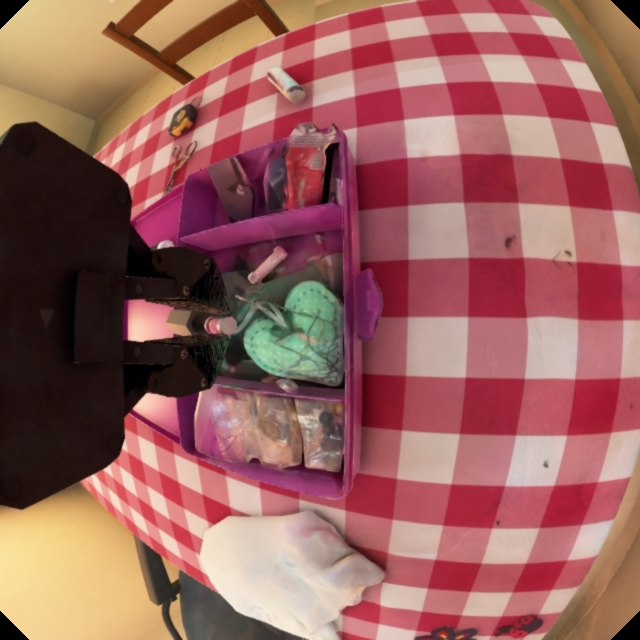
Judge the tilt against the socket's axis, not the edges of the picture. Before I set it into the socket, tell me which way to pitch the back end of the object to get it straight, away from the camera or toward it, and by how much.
Away from the camera by 16°
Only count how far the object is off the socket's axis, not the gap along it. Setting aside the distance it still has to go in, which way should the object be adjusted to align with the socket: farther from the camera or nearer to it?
Nearer
